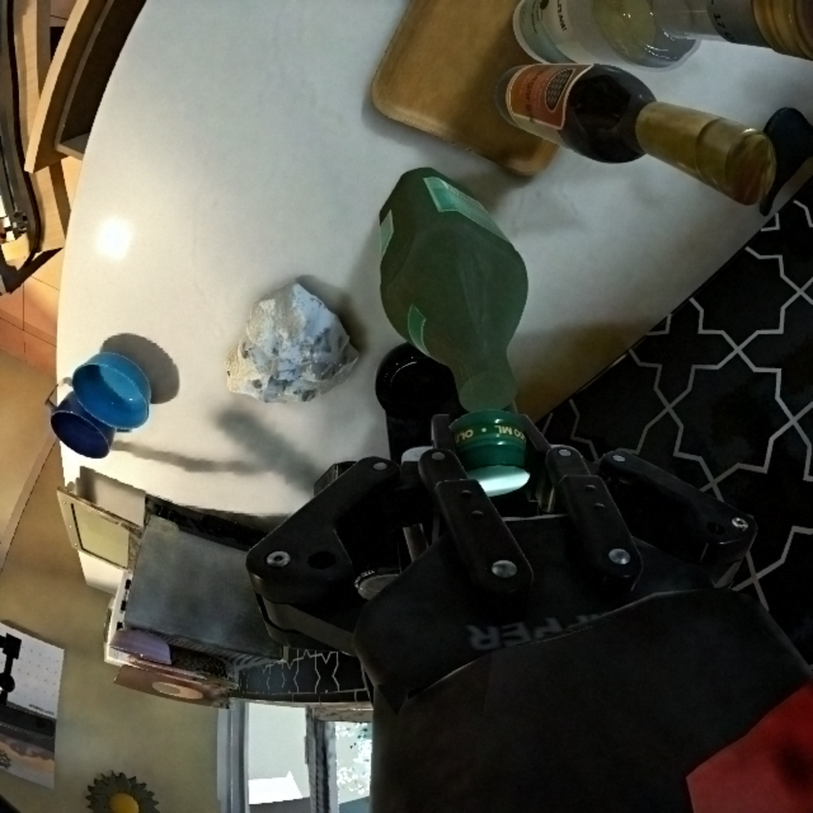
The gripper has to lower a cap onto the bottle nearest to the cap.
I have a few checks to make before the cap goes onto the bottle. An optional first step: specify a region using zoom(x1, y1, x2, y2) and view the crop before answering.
zoom(390, 320, 590, 520)
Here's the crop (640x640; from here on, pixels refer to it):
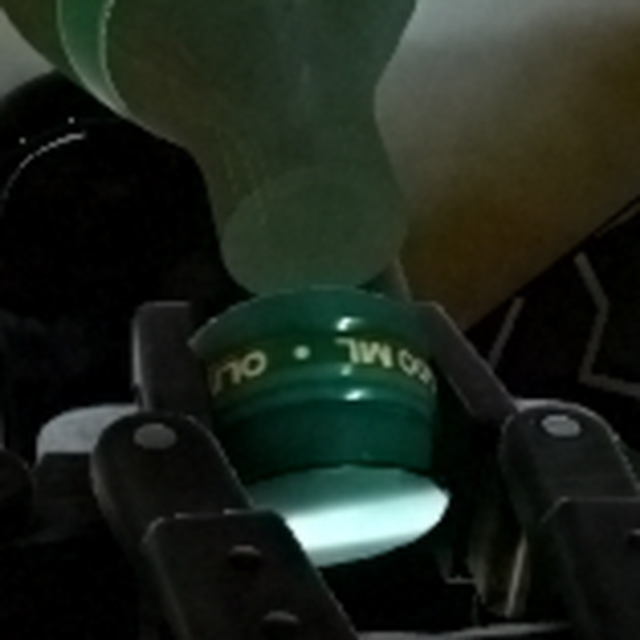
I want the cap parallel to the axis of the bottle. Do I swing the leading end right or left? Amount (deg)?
Left, 6°
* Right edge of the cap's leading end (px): [426, 329]
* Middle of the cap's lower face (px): [304, 351]
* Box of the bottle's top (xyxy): [221, 164, 408, 301]
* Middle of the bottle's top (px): [316, 236]
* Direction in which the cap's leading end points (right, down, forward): [0.00, -0.82, 0.57]
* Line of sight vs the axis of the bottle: 47°
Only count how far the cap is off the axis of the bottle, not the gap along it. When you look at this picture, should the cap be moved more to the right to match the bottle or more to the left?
right
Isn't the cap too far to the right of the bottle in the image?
No
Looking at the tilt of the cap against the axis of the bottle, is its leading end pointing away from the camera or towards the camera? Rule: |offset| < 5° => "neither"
Towards
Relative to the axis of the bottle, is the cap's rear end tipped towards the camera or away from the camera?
Away
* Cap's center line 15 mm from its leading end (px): [317, 458]
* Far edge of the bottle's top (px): [332, 297]
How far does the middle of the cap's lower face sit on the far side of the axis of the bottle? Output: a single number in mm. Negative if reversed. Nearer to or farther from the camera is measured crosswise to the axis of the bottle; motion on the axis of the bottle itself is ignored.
3.6
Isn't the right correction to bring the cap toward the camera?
Yes
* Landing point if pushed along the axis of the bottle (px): [282, 265]
